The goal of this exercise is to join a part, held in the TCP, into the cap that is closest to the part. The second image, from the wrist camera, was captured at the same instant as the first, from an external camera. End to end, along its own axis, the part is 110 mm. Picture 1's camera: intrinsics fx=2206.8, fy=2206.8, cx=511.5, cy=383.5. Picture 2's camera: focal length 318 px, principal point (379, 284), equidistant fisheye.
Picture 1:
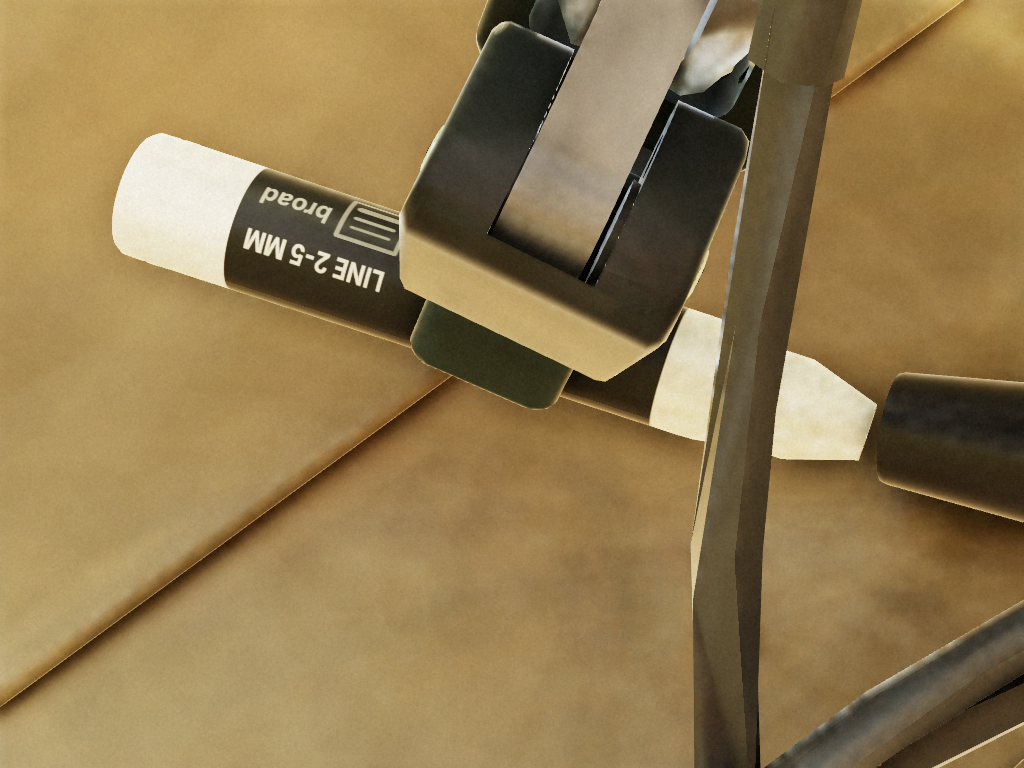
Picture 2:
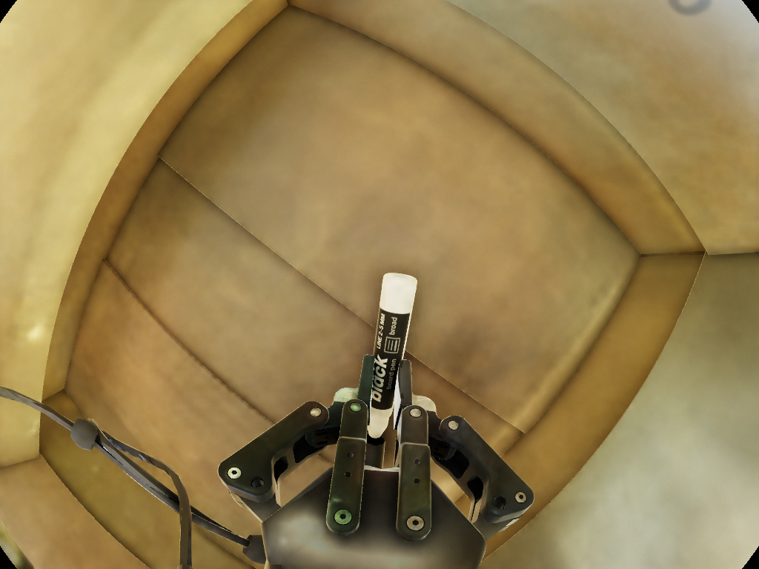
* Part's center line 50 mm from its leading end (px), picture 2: (385, 373)
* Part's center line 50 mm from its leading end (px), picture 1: (525, 319)
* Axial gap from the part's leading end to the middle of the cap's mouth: 3.6 mm
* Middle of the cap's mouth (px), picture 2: (373, 440)
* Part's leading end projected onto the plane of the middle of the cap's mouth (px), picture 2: (374, 438)
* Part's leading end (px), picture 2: (374, 434)
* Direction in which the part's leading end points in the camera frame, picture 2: [-0.13, 0.96, 0.25]
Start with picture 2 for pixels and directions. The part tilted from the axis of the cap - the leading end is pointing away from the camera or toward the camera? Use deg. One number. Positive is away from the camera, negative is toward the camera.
+14
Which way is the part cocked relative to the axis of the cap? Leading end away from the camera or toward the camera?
Away
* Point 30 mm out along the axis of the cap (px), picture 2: (380, 400)
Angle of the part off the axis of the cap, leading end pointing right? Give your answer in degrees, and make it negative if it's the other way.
0
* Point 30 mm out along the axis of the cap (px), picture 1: (683, 390)
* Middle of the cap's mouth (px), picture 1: (893, 427)
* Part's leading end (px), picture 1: (867, 432)
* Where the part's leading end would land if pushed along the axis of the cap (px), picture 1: (893, 437)
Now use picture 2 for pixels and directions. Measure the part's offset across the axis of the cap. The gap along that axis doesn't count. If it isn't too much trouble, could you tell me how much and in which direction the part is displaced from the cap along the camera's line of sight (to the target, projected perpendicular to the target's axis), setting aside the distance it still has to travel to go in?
2.0 mm away from the camera
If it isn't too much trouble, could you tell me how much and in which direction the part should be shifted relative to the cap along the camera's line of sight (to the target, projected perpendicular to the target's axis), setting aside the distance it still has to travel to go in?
2.0 mm toward the camera
